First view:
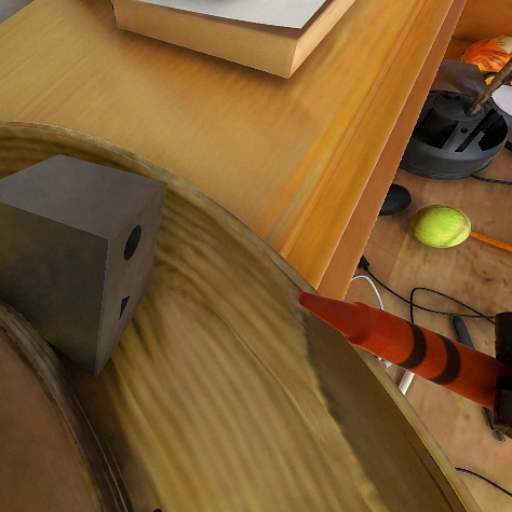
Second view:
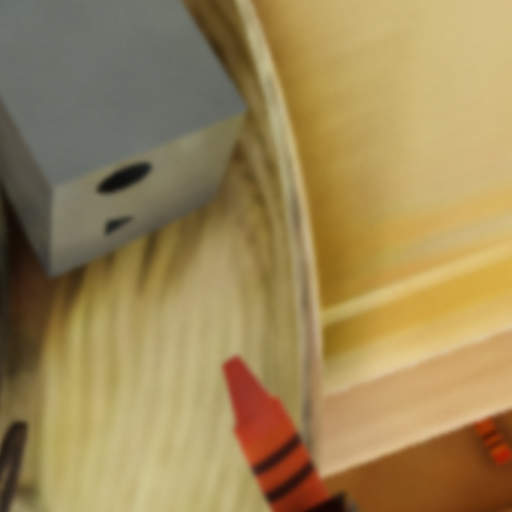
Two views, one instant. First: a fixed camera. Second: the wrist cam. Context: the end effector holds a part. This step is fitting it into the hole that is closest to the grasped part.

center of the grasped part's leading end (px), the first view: (299, 296)
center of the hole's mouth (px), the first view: (133, 242)
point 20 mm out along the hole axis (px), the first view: (221, 272)
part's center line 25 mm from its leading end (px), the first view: (458, 367)
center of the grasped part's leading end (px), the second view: (229, 357)
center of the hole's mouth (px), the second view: (124, 178)
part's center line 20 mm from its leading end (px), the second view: (286, 472)
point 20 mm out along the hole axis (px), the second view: (184, 280)
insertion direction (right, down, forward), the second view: [-0.53, -0.83, 0.18]
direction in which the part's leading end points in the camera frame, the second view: [-0.46, -0.88, 0.11]
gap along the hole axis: 34.8 mm
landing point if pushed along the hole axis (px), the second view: (123, 177)
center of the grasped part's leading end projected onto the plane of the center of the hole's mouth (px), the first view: (132, 240)
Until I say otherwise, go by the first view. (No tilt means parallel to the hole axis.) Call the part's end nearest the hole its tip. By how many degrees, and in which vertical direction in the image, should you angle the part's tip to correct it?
6.2° down
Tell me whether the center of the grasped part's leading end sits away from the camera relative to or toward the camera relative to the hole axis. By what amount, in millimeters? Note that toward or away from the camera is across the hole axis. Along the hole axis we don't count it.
toward, 0.6 mm
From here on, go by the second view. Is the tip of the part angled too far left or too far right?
Too far right
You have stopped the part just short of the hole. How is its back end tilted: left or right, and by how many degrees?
Left, 4.0°
